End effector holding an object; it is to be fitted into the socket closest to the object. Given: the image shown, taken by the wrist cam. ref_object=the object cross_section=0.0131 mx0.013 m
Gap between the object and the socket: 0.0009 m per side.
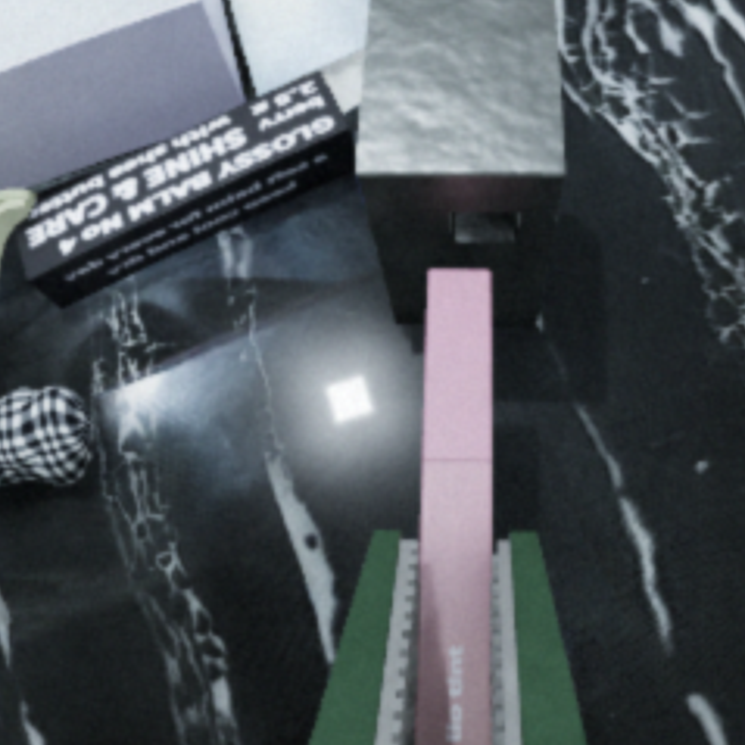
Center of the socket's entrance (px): [484, 227]
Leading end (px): [459, 284]
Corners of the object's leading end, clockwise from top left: [427, 267], [490, 268], [488, 300], [429, 299]
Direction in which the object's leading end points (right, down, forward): [0.02, -0.85, 0.52]
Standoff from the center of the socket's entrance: 12.5 mm
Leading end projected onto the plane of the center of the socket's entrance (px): [459, 232]
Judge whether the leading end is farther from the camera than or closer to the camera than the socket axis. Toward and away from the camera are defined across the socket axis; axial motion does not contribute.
Farther
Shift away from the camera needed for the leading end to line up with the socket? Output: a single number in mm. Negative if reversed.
-2.4
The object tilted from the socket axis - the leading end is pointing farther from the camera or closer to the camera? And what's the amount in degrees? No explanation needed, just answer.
Farther, 10°
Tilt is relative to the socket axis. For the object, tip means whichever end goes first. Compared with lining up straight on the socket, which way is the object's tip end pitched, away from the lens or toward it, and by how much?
Away from the lens, 10°
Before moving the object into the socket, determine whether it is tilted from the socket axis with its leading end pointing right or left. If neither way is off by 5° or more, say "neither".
neither
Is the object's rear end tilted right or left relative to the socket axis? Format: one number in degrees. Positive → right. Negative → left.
0
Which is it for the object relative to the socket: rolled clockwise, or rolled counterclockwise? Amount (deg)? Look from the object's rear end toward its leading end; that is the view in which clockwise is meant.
Clockwise, 2°
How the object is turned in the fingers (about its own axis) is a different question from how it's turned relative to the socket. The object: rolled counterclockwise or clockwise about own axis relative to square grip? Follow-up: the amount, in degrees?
Clockwise, 1°
